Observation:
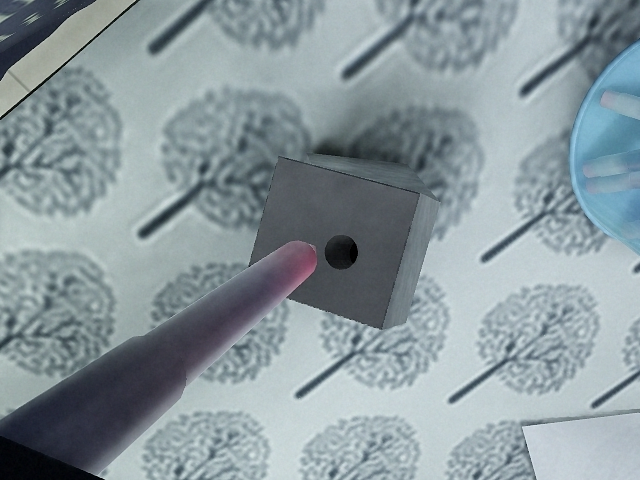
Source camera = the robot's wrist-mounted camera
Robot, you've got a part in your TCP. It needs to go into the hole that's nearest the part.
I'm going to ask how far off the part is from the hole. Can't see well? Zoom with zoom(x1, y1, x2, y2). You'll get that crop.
zoom(220, 170, 370, 320)
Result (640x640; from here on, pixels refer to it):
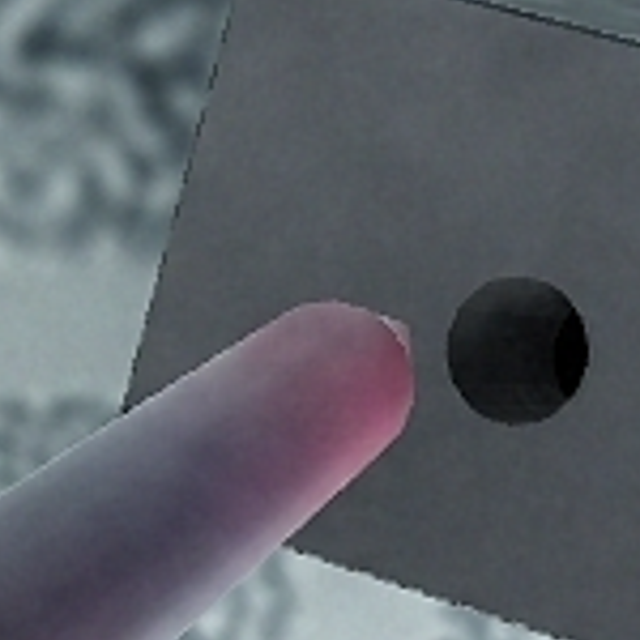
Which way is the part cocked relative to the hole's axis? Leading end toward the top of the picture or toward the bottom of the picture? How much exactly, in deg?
10 degrees up
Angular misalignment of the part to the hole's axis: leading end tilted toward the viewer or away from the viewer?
Away
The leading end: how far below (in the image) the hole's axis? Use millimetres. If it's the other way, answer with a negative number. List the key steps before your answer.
Leading end at (393, 336), hole at (516, 350)
Gap along the axis ≈ 22.6 mm
Pushed straight in, it lands at (514, 345)
Its miss has a component of 4.6 px toward the top of the picture
Scale that way ≈ 15.7 px/mm
Offset = 4.6 / 15.7 = 0.3 mm
So: -0.3
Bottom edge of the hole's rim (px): (511, 425)
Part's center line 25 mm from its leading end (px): (291, 414)
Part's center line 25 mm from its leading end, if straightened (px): (221, 323)
